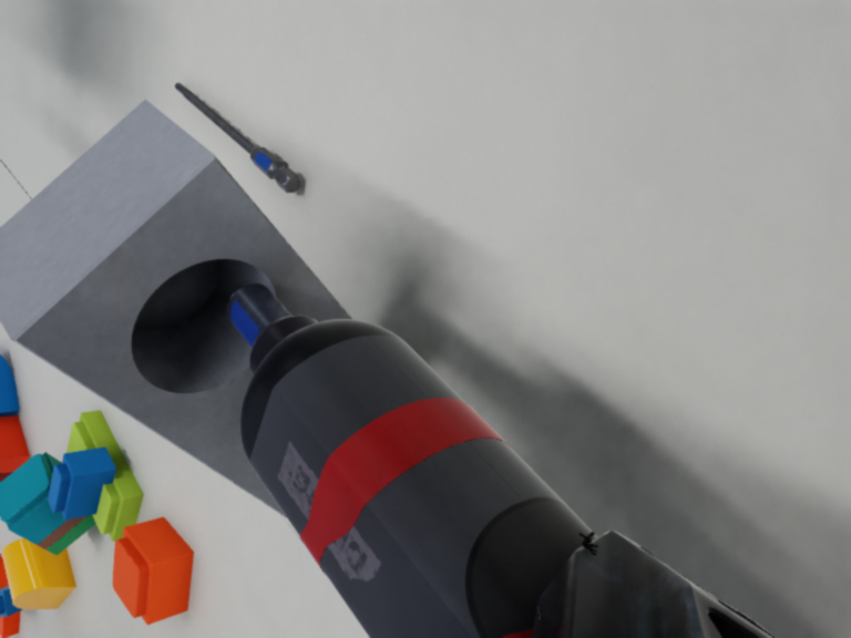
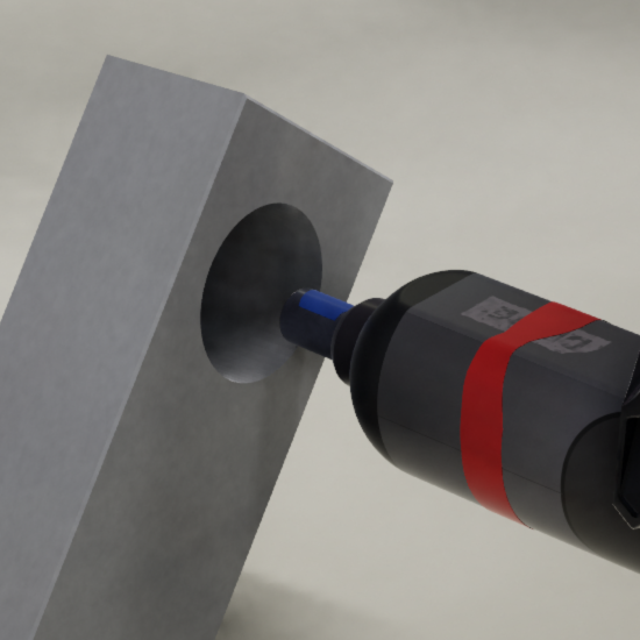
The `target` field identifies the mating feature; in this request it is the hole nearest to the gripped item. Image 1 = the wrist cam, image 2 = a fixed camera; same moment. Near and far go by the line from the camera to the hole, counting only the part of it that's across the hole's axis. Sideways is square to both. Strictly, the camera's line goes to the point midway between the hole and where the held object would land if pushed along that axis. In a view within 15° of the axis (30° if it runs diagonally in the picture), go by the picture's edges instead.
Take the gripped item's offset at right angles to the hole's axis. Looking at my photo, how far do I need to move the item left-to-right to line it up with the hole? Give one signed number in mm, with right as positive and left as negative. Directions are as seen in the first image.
-9.6 mm
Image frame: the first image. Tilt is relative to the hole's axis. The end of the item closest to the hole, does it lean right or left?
It leans right.
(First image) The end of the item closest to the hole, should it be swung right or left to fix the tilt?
It should be swung left.
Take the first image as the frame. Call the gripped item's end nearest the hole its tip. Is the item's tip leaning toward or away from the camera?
It's leaning toward the camera.
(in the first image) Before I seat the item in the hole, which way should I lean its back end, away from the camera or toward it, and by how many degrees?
Toward the camera, by 4 degrees.
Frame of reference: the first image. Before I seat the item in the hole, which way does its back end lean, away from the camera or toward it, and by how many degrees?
Away from the camera, by 4 degrees.
